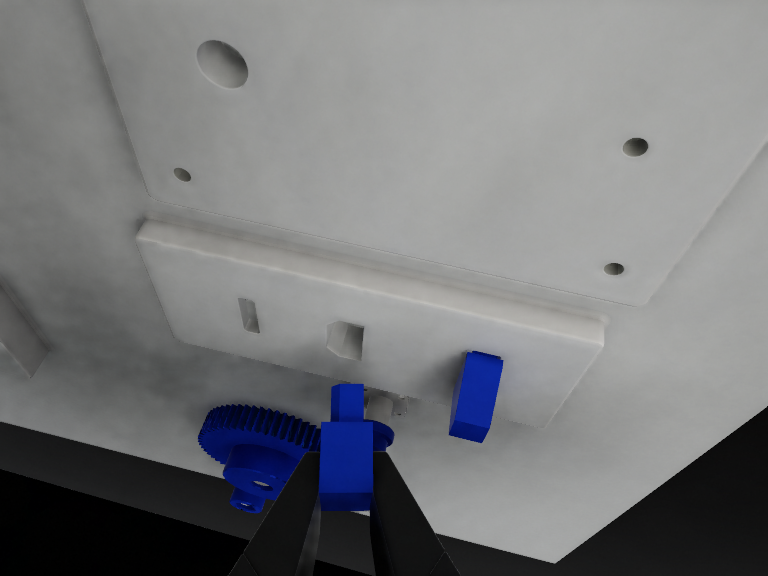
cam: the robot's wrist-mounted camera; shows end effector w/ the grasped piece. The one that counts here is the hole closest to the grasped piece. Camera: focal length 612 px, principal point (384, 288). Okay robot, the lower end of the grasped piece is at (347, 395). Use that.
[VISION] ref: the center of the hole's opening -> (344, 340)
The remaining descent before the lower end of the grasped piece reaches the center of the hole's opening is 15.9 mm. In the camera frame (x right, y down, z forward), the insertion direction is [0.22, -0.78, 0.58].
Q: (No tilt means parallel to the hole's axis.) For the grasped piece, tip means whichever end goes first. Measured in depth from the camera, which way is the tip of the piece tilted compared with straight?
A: Toward the camera

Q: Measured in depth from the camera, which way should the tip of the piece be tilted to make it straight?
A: Away from the camera

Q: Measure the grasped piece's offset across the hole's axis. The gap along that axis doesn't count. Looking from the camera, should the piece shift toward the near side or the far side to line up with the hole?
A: Far side

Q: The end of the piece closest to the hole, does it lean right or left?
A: It leans left.

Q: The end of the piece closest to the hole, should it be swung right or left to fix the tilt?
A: It should be swung right.
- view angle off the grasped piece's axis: 70 degrees
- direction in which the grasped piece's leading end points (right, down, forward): [-0.02, -0.86, 0.51]
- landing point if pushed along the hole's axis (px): (362, 343)
